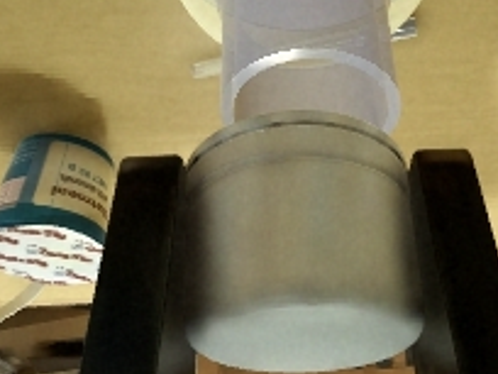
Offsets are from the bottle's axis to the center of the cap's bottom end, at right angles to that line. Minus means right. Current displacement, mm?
2.6 mm
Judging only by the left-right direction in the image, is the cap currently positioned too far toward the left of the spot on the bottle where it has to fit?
Yes
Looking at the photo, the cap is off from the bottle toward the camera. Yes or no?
No
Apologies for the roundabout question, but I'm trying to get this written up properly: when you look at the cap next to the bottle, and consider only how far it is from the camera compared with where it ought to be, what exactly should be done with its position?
Move it closer to the camera
